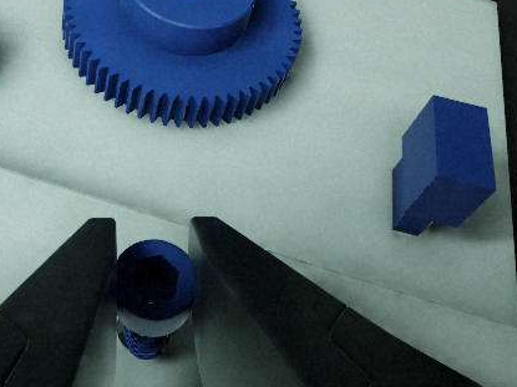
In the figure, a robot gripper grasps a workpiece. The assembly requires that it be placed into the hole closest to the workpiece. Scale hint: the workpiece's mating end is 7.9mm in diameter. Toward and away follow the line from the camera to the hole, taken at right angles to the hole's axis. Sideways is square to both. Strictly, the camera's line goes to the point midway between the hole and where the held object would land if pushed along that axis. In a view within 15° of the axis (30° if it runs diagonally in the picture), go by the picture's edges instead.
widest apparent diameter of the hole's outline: 51 px
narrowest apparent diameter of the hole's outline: 48 px
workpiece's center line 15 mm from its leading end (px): [150, 307]
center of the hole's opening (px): [142, 327]
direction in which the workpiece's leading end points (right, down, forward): [-0.02, 0.59, 0.81]
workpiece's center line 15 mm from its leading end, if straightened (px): [158, 304]
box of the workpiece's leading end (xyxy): [123, 314, 168, 359]
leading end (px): [146, 336]
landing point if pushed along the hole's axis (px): [144, 340]
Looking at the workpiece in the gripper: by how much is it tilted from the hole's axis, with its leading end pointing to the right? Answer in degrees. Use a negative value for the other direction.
4.0
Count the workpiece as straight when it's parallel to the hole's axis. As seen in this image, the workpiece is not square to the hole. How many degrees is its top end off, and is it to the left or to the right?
4.0 degrees, to the left
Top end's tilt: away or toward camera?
toward
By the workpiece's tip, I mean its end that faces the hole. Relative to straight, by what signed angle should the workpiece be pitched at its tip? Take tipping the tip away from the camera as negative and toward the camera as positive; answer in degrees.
+3.7°
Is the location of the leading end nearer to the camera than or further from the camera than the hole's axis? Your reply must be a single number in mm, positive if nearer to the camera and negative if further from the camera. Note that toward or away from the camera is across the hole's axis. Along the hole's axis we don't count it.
2
